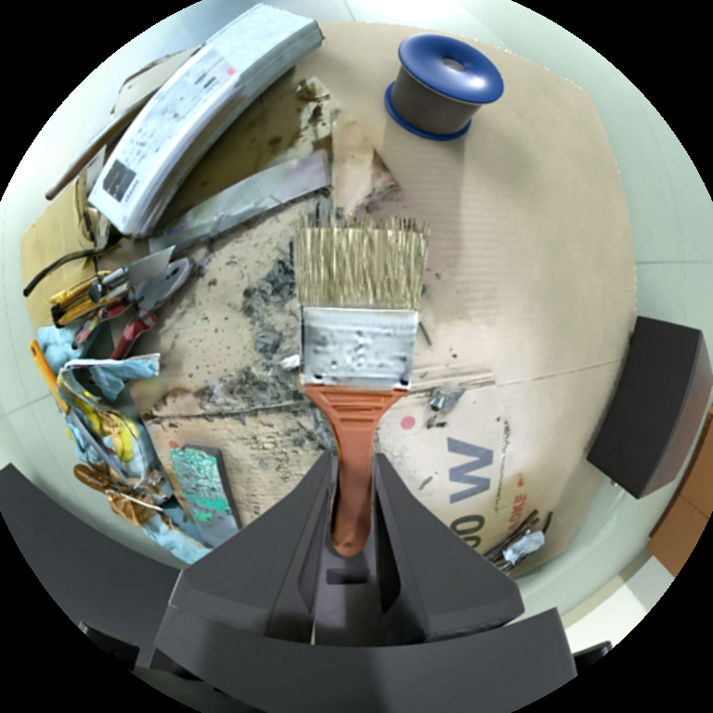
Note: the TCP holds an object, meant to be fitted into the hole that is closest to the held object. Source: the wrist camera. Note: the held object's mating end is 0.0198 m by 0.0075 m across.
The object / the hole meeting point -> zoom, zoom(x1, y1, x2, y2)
zoom(260, 460, 450, 650)
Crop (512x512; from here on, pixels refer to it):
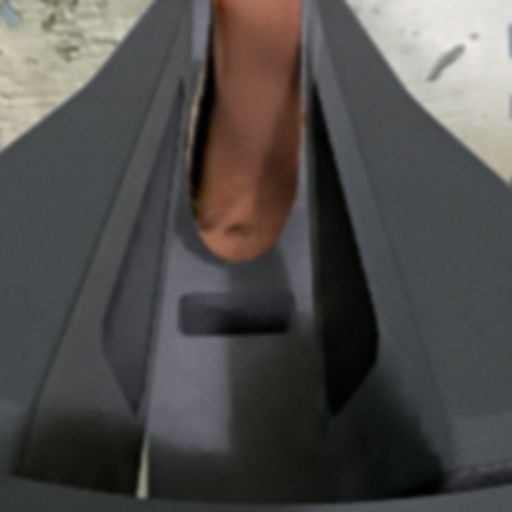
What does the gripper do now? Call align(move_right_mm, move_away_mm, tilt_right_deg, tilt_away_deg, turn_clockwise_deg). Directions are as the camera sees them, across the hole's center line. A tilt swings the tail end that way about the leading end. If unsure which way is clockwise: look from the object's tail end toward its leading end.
align(0.3, -12.5, 0, -1, 1)
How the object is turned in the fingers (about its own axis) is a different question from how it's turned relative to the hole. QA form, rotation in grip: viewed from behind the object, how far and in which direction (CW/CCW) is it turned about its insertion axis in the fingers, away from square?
6.8° CCW
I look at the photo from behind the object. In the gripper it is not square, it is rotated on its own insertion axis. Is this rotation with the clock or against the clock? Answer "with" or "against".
against
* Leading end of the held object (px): (239, 250)
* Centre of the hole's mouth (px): (237, 313)
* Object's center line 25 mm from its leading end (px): (242, 176)
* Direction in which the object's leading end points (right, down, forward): [-0.04, 0.97, 0.24]
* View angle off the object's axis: 34.3°
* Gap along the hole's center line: 6 mm
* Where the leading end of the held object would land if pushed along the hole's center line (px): (238, 264)
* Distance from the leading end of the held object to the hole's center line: 12 mm
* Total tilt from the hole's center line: 0.5°
